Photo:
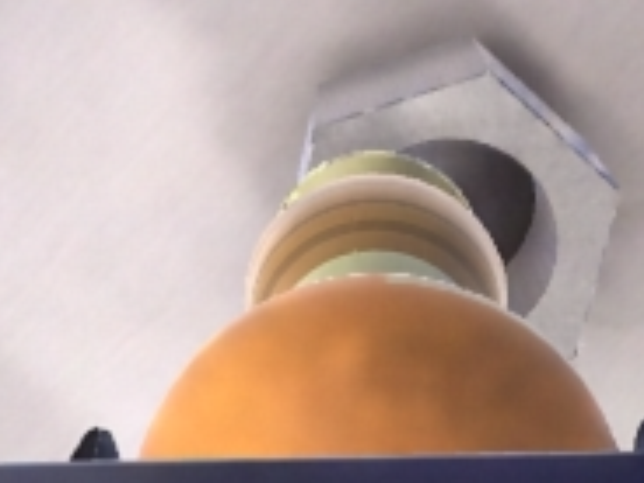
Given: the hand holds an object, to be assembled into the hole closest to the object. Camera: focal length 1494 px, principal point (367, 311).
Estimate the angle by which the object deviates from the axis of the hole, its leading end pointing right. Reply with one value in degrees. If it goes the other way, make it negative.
1
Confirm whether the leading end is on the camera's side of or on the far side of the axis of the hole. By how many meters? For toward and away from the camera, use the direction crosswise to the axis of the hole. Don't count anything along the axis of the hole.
0.0075 m to the camera's side
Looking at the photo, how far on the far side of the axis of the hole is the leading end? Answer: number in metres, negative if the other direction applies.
-0.0075
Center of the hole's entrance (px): (448, 246)
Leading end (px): (375, 253)
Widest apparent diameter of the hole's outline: 219 px
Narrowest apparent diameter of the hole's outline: 209 px
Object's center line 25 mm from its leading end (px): (376, 310)
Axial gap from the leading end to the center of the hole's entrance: 0.0228 m
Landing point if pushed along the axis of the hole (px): (371, 212)
